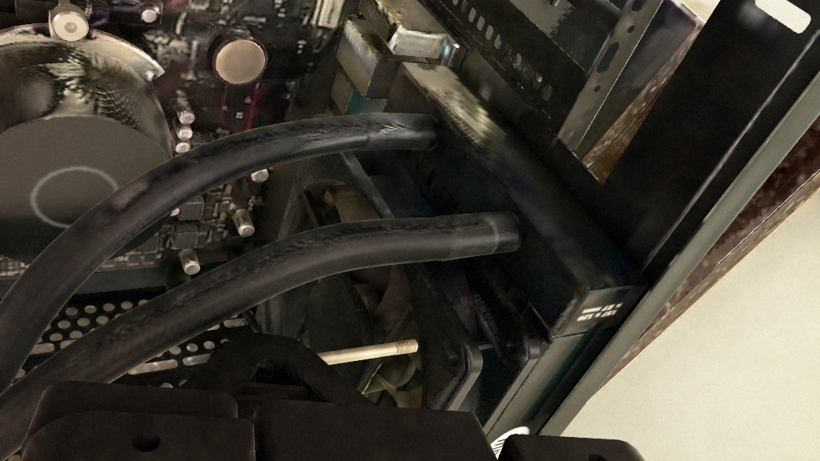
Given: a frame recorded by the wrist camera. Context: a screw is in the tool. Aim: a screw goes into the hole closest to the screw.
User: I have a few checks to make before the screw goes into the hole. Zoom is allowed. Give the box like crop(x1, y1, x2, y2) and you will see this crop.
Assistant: crop(280, 240, 480, 440)
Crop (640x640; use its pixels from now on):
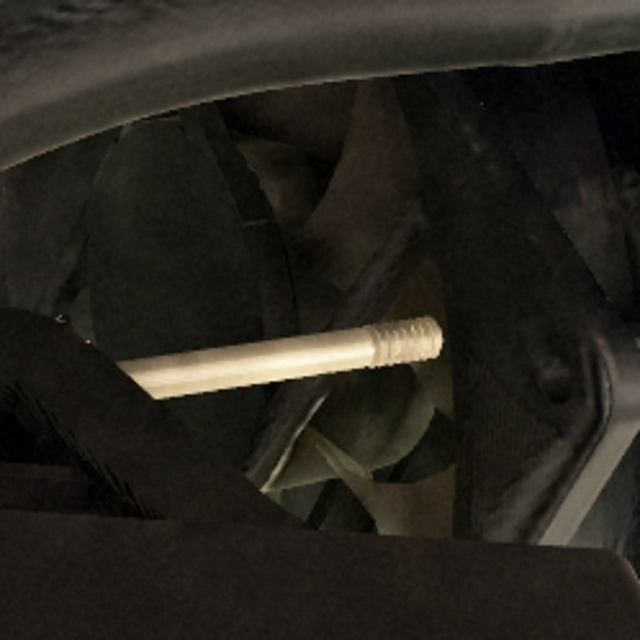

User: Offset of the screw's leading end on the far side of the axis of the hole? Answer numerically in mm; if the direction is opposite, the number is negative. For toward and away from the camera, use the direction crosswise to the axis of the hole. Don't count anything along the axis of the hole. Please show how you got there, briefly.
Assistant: Leading end at x=435, y=336, hole at x=556, y=381
Gap along the axis ≈ 13.0 mm
Pushed straight in, it lands at x=563, y=314
Its miss has a component of 19.5 px closer to the camera
Scale that way ≈ 6.63 px/mm
Offset = 19.5 / 6.63 = 2.9 mm
=> -2.9

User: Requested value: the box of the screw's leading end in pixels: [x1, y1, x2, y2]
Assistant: [424, 315, 446, 357]

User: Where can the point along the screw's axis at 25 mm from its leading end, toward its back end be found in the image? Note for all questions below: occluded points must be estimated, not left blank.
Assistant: x=153, y=378

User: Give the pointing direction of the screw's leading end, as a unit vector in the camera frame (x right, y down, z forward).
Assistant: [0.86, -0.04, 0.51]

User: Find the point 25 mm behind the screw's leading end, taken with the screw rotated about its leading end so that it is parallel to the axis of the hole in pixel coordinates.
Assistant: x=157, y=384
